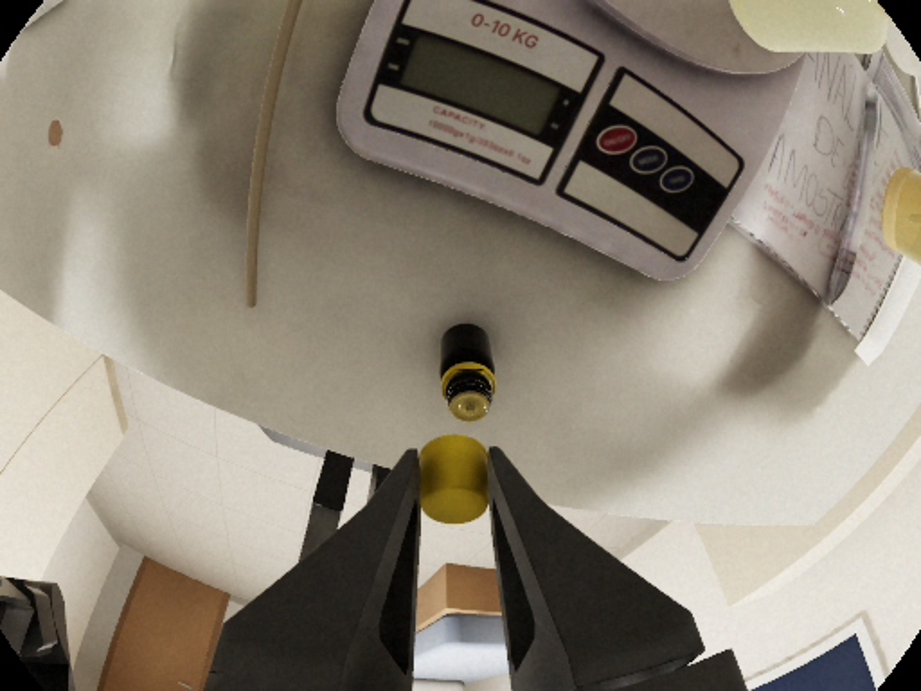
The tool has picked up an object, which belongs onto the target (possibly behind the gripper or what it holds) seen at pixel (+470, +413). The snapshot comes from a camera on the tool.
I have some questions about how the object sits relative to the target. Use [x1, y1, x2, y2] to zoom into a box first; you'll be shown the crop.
[330, 350, 550, 570]
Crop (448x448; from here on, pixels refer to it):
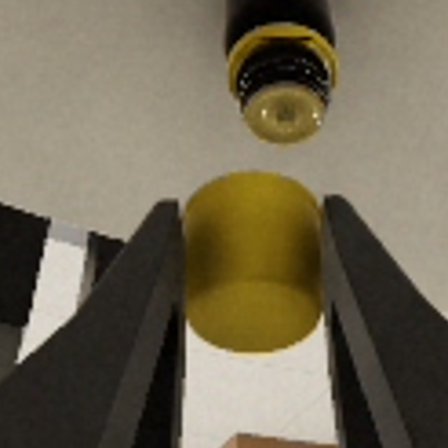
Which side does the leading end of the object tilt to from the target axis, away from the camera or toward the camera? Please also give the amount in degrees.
away, 3°
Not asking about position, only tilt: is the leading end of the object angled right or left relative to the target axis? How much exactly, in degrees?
0°
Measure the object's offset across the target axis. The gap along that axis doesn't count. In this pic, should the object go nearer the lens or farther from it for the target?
Farther
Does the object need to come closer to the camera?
No.
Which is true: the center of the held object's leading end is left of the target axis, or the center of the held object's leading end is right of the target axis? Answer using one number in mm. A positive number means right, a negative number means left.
-6.5
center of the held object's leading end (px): (252, 220)
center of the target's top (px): (285, 126)
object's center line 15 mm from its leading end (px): (253, 297)
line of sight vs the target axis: 43°
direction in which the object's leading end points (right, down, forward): [-0.03, -0.49, 0.87]
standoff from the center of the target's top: 28.9 mm
